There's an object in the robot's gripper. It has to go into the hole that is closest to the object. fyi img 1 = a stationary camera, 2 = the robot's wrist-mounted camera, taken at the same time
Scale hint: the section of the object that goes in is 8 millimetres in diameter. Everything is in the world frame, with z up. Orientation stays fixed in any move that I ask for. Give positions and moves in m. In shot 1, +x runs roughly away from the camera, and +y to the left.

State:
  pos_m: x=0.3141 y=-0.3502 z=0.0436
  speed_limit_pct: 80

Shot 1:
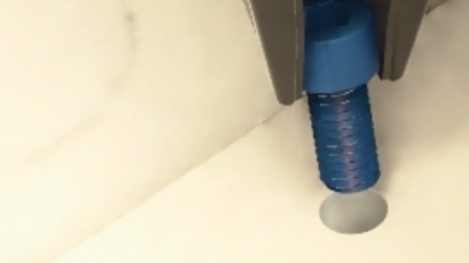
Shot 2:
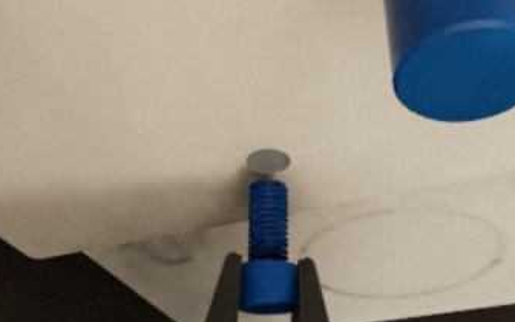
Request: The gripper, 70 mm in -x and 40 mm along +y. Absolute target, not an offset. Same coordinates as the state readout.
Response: x=0.2441 y=-0.3102 z=0.0436
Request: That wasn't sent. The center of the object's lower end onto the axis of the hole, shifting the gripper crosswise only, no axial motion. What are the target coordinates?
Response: x=0.3144 y=-0.3502 z=0.0436
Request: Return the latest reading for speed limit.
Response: 80%
